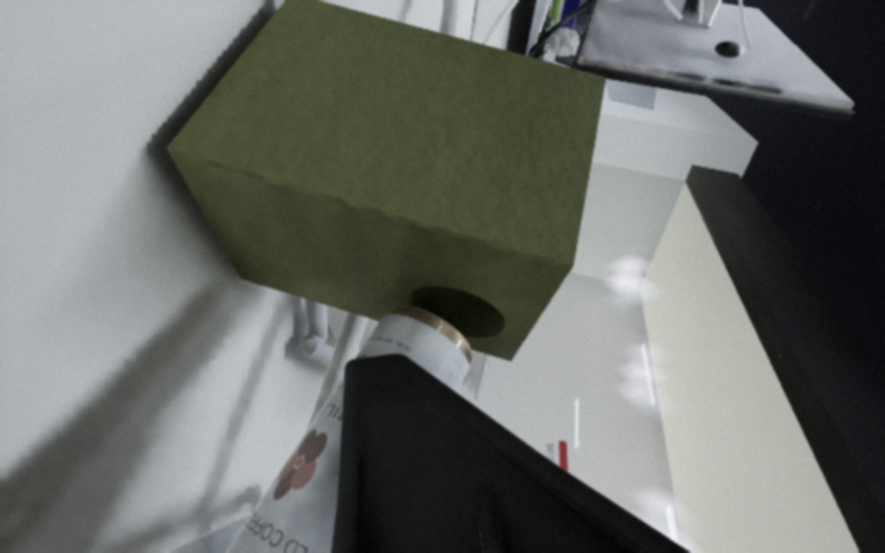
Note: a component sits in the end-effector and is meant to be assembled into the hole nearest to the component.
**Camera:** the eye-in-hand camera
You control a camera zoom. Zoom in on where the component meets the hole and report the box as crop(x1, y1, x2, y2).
crop(160, 93, 620, 553)
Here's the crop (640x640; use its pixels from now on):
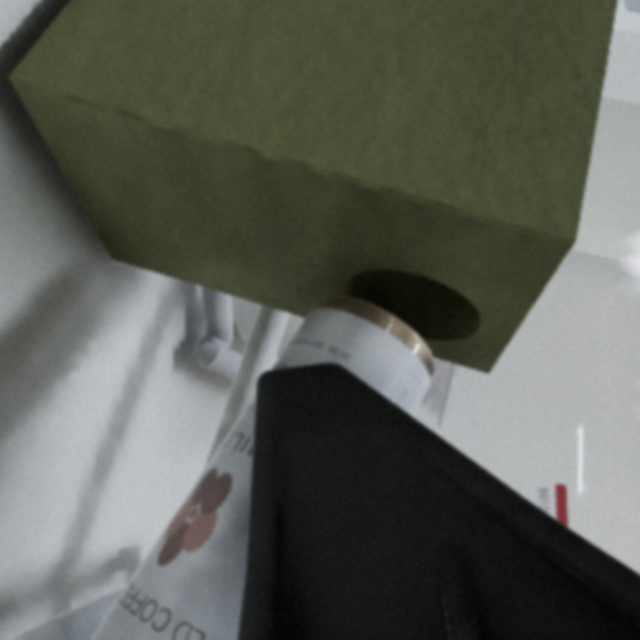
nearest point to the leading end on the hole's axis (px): (402,339)
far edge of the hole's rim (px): (403,333)
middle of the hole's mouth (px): (412,307)
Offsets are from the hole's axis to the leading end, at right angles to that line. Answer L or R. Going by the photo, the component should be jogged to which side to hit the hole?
R
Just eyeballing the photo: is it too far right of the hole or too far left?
It's too far left.
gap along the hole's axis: 6.2 mm
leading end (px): (377,334)
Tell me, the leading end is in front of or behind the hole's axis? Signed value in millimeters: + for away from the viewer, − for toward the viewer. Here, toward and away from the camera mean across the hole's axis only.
1.3
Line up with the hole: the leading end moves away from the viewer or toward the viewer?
toward
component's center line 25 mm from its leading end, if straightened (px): (331,476)
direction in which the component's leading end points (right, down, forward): [0.46, -0.74, 0.49]
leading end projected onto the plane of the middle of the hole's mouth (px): (387,303)
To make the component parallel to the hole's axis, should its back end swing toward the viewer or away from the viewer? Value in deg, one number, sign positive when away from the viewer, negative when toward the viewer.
1
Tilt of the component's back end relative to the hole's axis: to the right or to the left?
left
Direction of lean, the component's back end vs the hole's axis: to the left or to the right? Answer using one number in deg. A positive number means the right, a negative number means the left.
-12
